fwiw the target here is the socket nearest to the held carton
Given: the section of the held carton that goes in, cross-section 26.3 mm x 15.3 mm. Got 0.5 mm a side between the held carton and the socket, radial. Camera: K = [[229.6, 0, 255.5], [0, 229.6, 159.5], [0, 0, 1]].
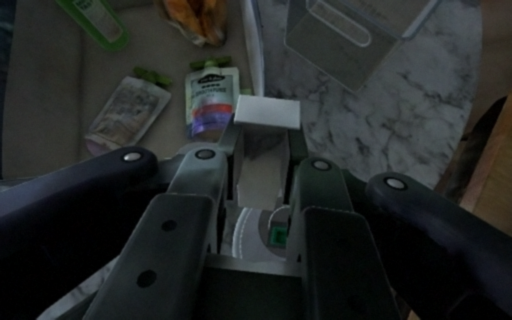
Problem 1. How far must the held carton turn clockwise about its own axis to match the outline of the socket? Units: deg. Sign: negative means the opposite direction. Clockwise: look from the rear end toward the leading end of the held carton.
+5
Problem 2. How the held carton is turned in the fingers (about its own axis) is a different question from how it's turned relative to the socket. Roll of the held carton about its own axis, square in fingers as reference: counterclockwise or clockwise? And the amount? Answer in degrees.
1° clockwise
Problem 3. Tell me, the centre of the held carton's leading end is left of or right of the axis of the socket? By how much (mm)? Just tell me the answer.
0 mm
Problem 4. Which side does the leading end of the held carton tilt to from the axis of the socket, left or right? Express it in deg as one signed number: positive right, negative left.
-19
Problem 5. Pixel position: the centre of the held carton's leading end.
[257, 199]
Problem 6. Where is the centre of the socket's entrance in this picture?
[285, 236]
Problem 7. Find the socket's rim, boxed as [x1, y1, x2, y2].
[272, 228, 298, 245]
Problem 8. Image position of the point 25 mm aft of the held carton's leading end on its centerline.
[258, 185]
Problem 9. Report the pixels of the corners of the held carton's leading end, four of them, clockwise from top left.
[241, 188], [274, 192], [273, 211], [238, 206]
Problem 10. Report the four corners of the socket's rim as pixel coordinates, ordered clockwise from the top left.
[275, 228], [298, 231], [296, 245], [272, 242]
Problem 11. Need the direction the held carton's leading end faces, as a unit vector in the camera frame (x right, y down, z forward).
[-0.04, 0.53, 0.85]
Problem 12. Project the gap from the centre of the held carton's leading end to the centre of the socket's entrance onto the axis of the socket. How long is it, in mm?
Hard to tell at this size: probably 102 to 131 mm. A closer look would help.
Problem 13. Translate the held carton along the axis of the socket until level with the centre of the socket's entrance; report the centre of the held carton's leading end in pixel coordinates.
[285, 236]
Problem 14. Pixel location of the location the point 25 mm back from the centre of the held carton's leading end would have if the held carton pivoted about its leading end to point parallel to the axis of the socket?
[246, 185]
